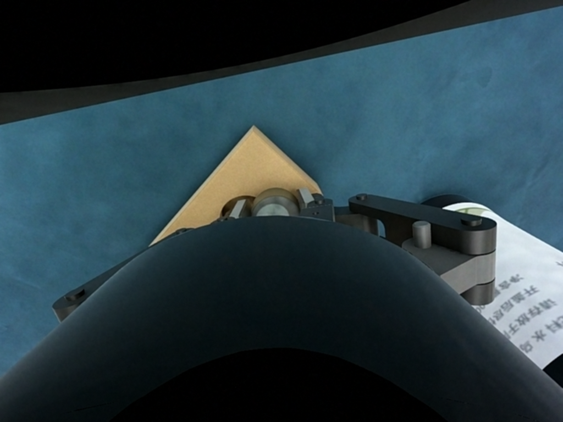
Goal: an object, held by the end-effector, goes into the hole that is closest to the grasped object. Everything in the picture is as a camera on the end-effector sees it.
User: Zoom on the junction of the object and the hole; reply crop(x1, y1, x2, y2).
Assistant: crop(200, 130, 410, 340)
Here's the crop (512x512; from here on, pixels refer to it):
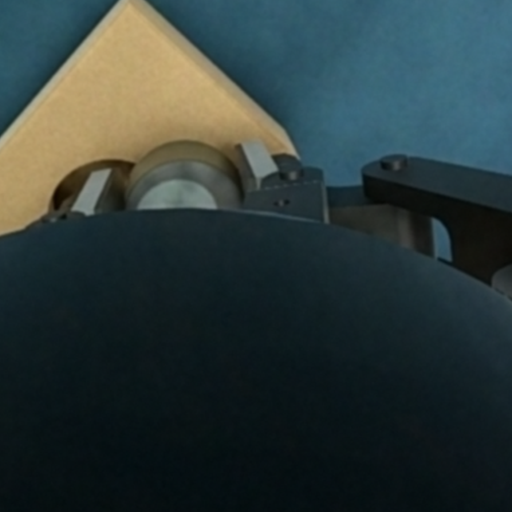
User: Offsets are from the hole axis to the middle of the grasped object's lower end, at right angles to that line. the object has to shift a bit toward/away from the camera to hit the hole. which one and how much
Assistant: away, 8.9 mm
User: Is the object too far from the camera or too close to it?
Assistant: Too close to the camera, by 8.9 mm.
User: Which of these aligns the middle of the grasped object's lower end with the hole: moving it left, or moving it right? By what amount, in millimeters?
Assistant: Left, 18.8 mm
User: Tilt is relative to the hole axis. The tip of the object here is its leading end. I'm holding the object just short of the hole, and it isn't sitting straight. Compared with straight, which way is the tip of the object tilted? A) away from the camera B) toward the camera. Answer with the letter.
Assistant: A
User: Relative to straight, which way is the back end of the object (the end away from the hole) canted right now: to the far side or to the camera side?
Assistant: Camera side
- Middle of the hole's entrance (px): [113, 219]
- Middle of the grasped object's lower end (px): [185, 197]
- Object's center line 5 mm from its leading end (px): [185, 203]
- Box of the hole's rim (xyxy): [47, 159, 178, 274]
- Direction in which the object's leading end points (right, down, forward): [-0.03, -0.30, 0.95]
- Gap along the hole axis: 5.0 mm
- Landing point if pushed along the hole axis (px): [184, 189]
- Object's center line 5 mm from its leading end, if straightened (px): [186, 206]
